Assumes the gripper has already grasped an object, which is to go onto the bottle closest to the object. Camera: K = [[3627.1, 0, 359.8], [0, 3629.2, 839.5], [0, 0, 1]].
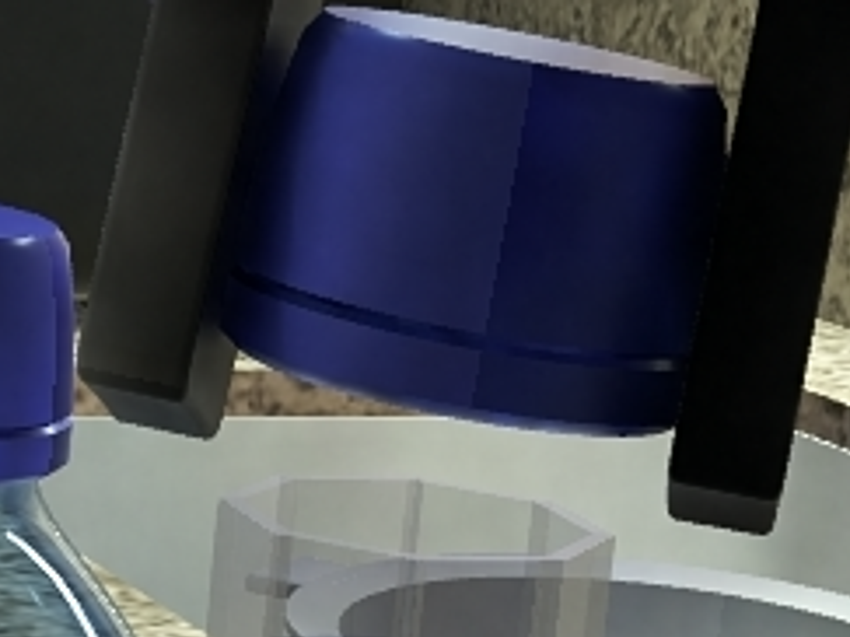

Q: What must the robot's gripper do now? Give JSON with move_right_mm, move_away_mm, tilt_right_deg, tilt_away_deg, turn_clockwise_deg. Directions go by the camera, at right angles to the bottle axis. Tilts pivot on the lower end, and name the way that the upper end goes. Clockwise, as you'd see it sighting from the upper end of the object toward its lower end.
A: {"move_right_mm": -1.5, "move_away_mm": 2.5, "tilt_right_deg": -5, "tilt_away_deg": -1, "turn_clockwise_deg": 0}
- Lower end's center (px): x=455, y=380
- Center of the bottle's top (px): x=417, y=515
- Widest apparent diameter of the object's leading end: 489 px
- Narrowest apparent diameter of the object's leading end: 77 px
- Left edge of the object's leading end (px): x=214, y=334
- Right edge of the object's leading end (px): x=695, y=425
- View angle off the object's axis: 81 deg
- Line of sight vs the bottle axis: 78 deg
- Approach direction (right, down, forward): [-0.10, 0.95, 0.30]
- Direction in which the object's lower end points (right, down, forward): [-0.18, 0.94, 0.28]
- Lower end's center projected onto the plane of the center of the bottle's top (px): x=439, y=526
